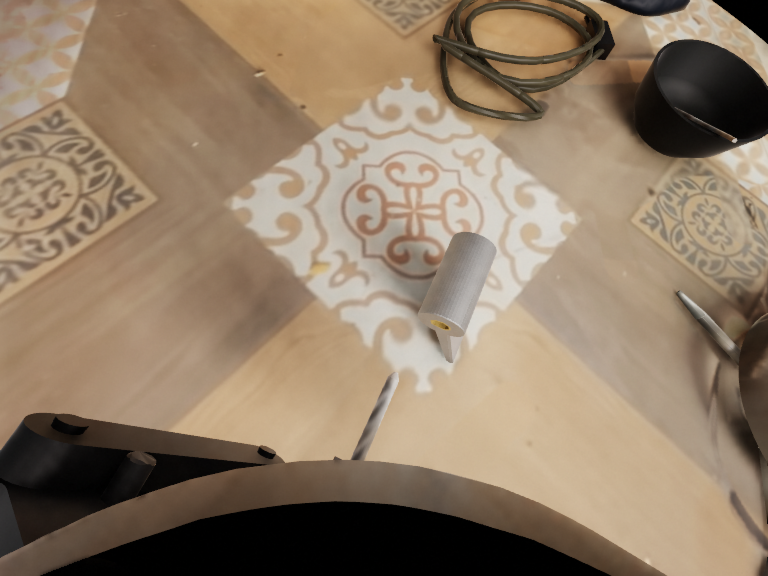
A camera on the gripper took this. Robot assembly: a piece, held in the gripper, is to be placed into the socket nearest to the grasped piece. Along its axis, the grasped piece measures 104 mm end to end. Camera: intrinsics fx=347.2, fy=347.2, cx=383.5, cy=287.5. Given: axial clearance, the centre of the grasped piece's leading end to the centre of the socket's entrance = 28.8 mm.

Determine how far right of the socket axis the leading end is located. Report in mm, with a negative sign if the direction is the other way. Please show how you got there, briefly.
Leading end at (396, 372), socket at (440, 325)
Gap along the axis ≈ 28.8 mm
Pushed straight in, it lands at (421, 315)
Its miss has a component of 21.3 px left
Scale that way ≈ 2.17 px/mm
Offset = 21.3 / 2.17 = 9.8 mm
So: -9.8
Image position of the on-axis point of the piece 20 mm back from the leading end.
(376, 416)
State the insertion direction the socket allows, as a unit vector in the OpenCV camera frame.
[0.42, -0.84, 0.33]
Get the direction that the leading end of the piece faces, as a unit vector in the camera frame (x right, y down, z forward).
[0.42, -0.86, 0.28]
